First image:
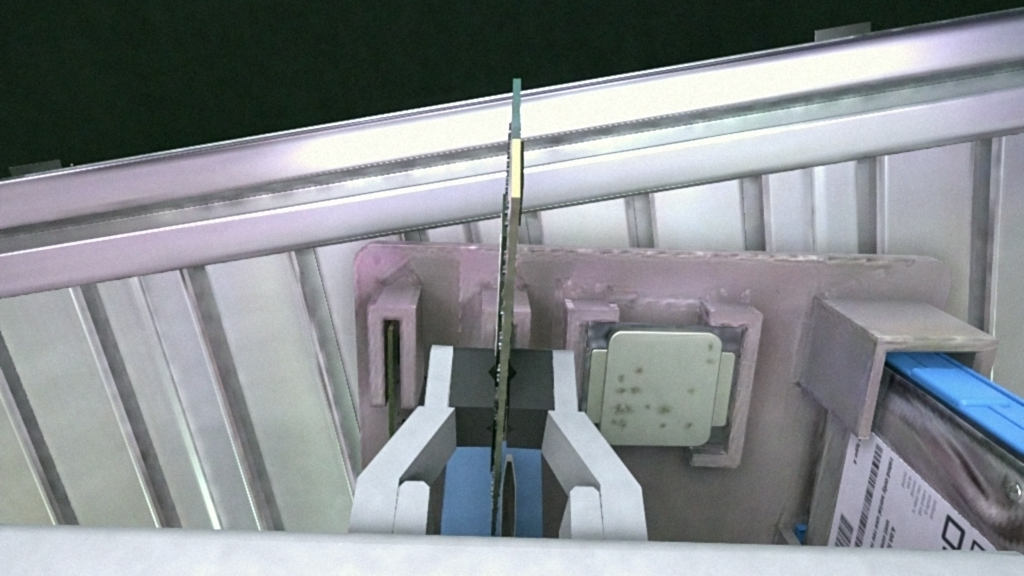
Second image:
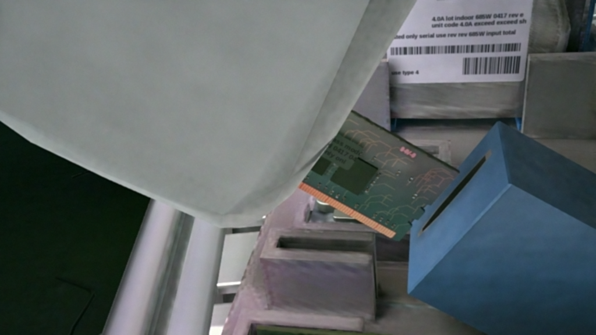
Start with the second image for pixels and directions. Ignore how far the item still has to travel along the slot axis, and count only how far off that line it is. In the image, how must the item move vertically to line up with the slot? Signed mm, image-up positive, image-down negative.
+6 mm
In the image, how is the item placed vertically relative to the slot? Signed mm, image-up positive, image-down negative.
-6 mm
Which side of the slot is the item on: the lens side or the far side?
the lens side
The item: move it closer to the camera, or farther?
Farther
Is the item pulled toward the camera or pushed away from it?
pulled
